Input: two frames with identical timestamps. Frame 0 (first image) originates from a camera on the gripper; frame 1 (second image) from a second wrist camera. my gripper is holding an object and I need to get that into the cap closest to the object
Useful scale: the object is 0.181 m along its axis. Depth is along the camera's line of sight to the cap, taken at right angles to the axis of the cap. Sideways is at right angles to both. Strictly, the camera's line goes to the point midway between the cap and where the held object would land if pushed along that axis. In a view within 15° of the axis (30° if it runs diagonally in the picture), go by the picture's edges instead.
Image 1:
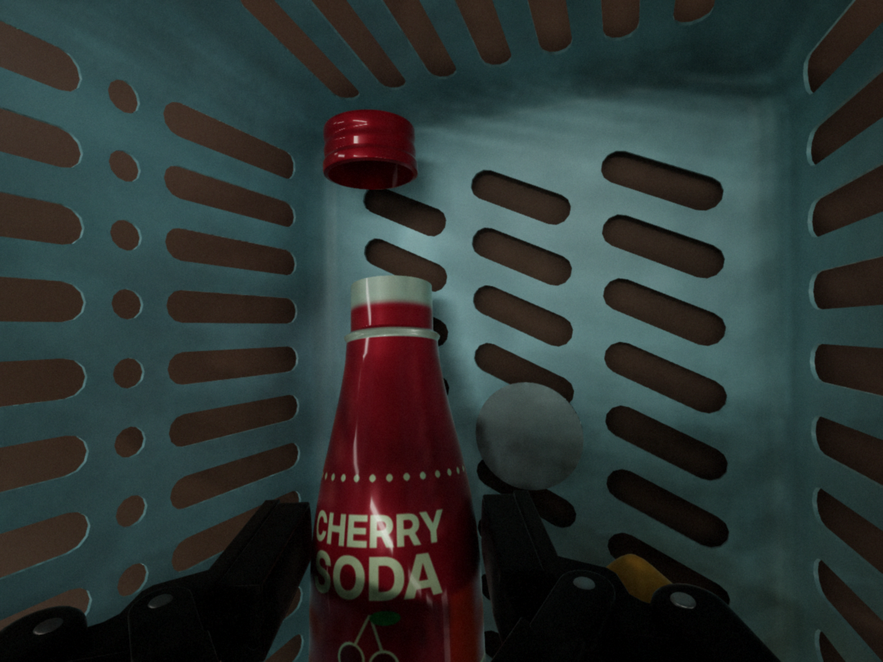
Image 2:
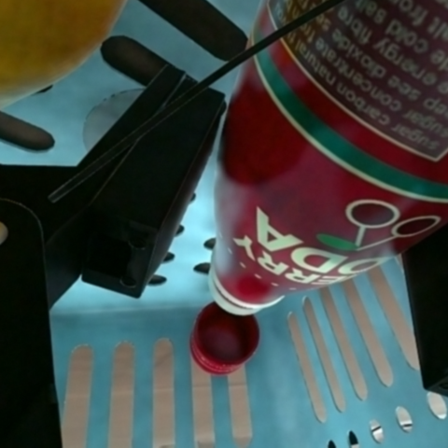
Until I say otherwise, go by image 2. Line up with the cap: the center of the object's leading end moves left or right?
right
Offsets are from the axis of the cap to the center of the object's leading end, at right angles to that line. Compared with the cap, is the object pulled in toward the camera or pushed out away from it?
Pushed out
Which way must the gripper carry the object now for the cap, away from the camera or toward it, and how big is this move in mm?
Toward the camera, 3 mm.
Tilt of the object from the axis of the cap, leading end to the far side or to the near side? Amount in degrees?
far side, 9.7°
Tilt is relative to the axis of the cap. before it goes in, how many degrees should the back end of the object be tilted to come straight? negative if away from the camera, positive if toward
-9.7°
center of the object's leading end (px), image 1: (391, 287)
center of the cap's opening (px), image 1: (371, 176)
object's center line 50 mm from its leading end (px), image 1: (394, 430)
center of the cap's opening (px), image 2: (228, 330)
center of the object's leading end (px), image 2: (242, 279)
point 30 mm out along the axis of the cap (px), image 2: (245, 302)
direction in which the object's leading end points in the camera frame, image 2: [-0.32, 0.53, 0.78]
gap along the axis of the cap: 39 mm
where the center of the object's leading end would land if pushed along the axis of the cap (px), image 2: (220, 318)
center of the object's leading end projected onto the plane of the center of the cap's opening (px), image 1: (387, 179)
